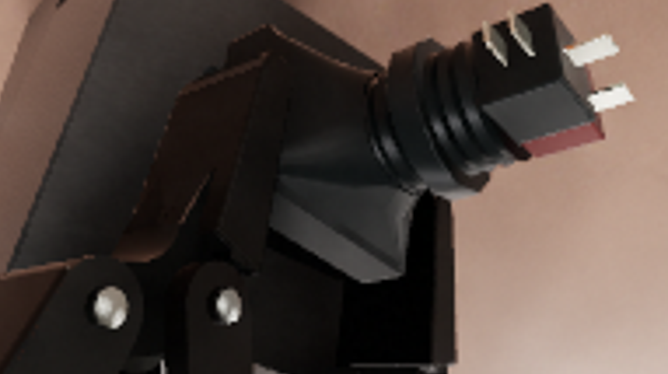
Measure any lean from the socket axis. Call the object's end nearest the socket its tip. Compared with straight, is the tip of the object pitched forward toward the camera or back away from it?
The tip is pitched forward toward the camera.

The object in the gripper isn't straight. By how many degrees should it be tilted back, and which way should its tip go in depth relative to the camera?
14°, tip away from the camera

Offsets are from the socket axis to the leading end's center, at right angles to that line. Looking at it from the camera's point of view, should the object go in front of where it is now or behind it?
behind
